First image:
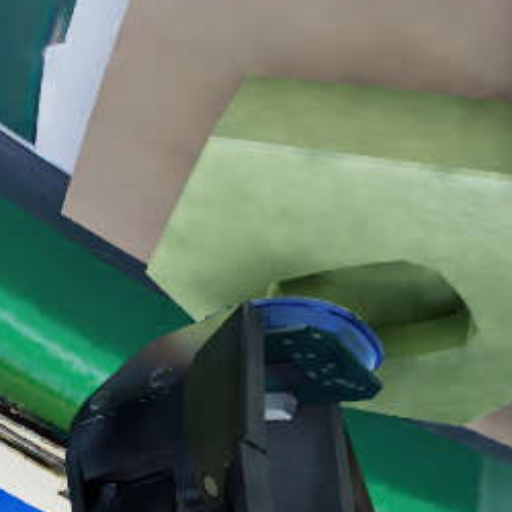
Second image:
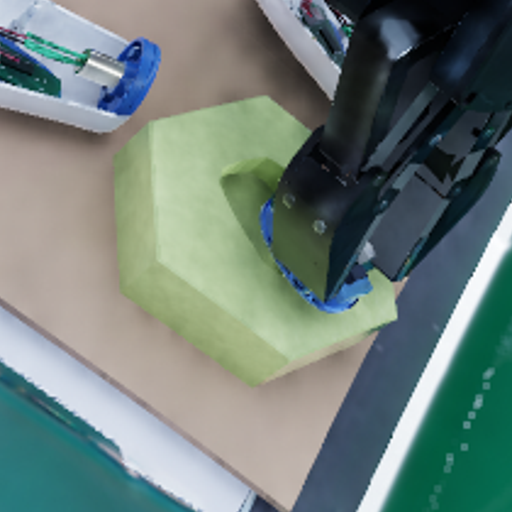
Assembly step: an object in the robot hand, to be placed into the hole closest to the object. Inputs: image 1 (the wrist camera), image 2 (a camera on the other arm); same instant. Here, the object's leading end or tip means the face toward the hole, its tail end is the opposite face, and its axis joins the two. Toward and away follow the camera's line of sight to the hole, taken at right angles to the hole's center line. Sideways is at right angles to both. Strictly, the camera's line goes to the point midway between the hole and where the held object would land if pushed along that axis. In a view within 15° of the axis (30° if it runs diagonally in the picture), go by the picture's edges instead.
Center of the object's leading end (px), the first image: (288, 335)
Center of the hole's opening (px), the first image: (362, 318)
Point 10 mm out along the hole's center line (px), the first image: (352, 353)
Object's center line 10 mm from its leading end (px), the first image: (276, 370)
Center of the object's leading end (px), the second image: (306, 257)
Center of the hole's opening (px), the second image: (278, 219)
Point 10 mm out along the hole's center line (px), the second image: (297, 205)
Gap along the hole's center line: 4.8 mm
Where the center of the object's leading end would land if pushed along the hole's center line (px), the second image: (297, 264)
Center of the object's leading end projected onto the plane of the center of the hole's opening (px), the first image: (294, 319)
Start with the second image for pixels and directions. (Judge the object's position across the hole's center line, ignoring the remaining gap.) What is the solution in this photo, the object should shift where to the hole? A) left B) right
A
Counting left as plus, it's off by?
-16.7 mm
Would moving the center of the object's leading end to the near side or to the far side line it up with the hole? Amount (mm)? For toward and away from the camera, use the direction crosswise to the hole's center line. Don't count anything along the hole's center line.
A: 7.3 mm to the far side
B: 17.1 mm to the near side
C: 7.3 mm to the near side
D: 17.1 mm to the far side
A
